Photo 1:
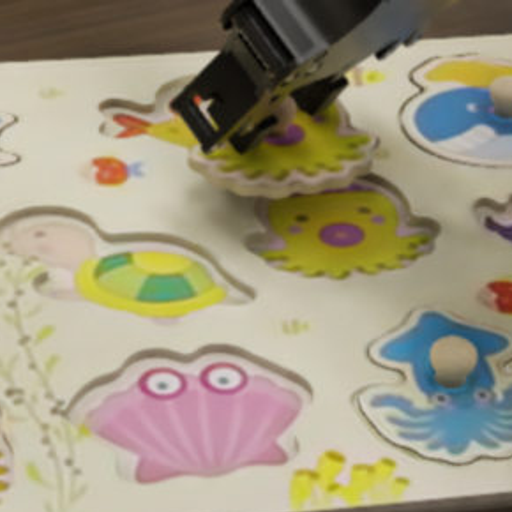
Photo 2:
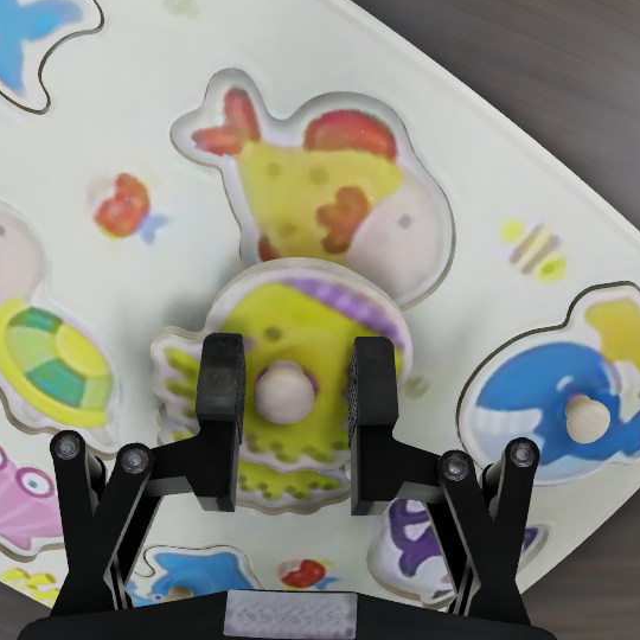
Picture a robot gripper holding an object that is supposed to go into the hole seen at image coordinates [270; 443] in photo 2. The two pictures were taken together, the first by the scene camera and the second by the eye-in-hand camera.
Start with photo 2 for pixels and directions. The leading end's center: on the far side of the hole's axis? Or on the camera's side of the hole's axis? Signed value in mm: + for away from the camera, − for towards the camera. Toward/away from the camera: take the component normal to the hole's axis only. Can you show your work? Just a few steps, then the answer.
Photo 2: leading end at (283, 377), hole at (270, 443)
Photo 1: leading end at (279, 144), hole at (339, 224)
Let g be the gap along the axis, d the offset away from photo 2's camera, and s the offset to the right in photo 2
s ≈ 3.3 mm
In photo 2 it looks -15.3 mm out along the axis: 0.63 g + 0.78 d - 0.01 s = -15.3
In photo 1 it looks 22.7 mm out along the axis: 0.81 g - 0.37 d + 0.45 s = 22.7
Solving: g = 12.6 mm, d = -29.8 mm
Final answer: -29.8
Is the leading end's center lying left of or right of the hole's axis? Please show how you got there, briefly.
Leading end at (283, 377), hole at (270, 443)
Gap along the axis ≈ 12.6 mm
Pushed straight in, it lands at (283, 350)
Its miss has a component of 12.8 px right
Scale that way ≈ 3.89 px/mm
Offset = 12.8 / 3.89 = 3.3 mm
Final answer: right
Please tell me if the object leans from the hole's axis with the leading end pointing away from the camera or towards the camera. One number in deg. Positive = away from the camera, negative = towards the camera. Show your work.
If it were straight, the object would be seen about 32° from end-on
It's seen about 36° from end-on
Its back end leans 36 - 32 = 4° away from the camera, so its leading end points towards the camera
Final answer: -4
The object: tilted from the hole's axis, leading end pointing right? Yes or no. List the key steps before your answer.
Leading end at (283, 377)
10 mm back along its center line: (282, 403)
If it were straight, that would be at (284, 401)
The difference has a component of 1.4 px left
At about 4.68 px/mm, that's 1.4 / 4.68 = 0.3 mm
Its back end leans asin(0.3 / 10) = 2° that way, so its leading end points right
Final answer: yes
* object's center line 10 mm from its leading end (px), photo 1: (281, 117)
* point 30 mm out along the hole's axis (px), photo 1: (347, 141)
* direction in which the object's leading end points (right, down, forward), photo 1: [-0.07, 0.71, 0.70]
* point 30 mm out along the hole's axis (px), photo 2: (269, 521)
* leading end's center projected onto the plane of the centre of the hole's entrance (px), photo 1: (276, 177)
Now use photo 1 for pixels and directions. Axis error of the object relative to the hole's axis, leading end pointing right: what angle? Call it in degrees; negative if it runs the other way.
-1
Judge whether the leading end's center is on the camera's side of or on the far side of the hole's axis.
far side
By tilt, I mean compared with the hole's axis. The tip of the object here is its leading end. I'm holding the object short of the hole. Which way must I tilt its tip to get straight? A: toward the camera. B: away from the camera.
A
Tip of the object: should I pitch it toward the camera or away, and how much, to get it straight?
Toward, 3°
